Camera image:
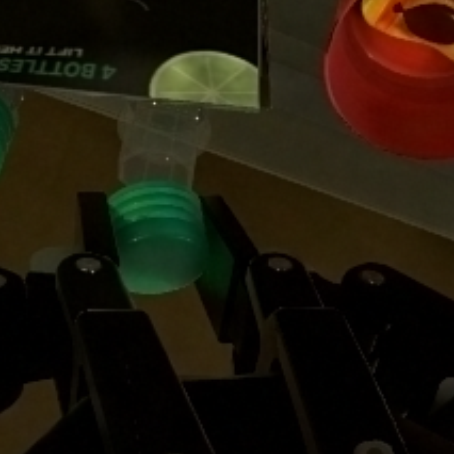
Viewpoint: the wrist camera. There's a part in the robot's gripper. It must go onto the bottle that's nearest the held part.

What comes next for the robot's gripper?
Swing the part's back end 14° left and 4° away from the camera, pivoting on its leading end. Move the part 4.6 mm towards the camera. Then push it straight on.
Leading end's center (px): (150, 212)
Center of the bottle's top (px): (155, 174)
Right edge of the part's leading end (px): (200, 211)
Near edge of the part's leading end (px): (156, 177)
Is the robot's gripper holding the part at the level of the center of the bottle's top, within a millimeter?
No
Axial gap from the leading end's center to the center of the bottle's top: 8.6 mm
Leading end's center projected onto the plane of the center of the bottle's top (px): (155, 186)
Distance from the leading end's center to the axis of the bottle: 4.6 mm
